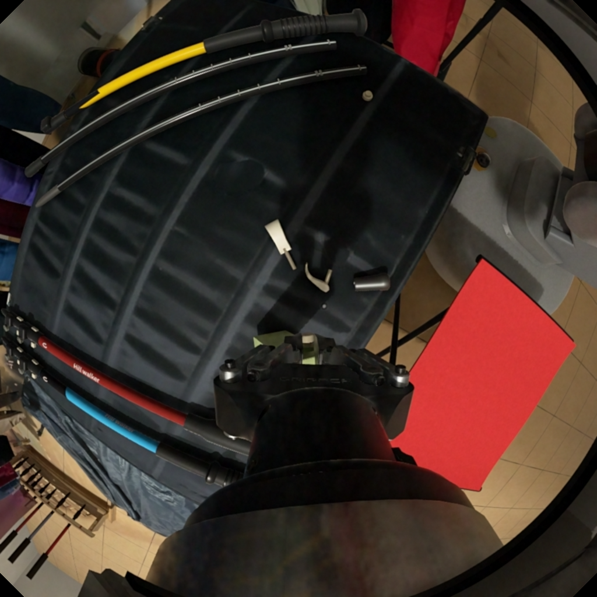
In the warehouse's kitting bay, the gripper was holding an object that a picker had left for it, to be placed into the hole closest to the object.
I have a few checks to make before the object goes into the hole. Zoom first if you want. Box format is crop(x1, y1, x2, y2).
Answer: crop(240, 290, 340, 390)
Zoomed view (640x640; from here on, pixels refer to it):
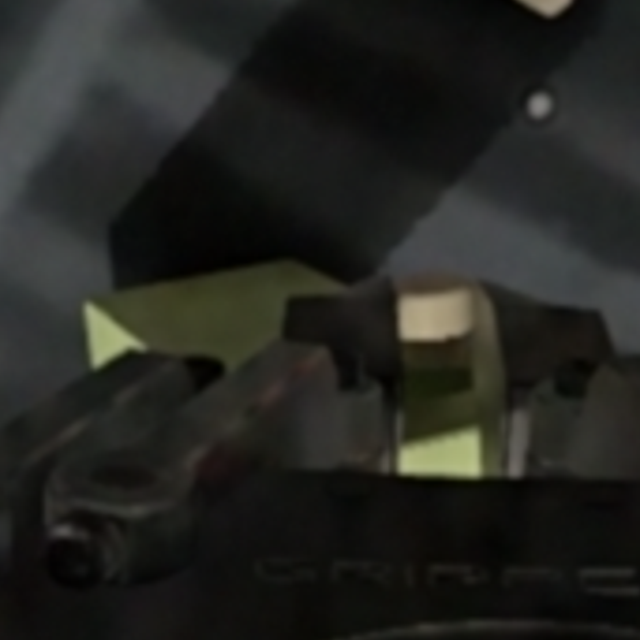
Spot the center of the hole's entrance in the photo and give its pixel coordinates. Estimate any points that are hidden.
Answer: [435, 381]
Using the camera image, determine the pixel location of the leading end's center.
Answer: [433, 356]
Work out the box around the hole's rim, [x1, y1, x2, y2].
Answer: [385, 366, 485, 397]
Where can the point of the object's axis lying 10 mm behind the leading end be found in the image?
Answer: [428, 284]
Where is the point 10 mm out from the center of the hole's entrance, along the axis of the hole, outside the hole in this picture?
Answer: [429, 310]
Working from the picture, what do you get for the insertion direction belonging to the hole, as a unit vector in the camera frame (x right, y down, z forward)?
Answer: [0.09, 0.99, 0.13]
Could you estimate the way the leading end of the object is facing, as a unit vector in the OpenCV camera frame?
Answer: [0.08, 0.99, 0.15]
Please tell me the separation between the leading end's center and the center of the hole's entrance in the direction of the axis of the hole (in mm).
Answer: 4.6
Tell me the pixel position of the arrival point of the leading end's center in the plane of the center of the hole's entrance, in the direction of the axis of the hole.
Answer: [436, 390]
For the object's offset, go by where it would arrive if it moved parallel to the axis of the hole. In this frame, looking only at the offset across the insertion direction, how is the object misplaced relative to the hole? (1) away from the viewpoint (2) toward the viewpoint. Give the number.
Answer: 2
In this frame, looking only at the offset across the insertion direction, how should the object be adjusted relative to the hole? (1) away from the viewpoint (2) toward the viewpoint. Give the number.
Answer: 1
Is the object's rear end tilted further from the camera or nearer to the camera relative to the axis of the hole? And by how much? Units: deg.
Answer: 1 degree nearer
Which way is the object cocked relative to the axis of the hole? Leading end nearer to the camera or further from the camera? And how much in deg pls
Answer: 1 degree further
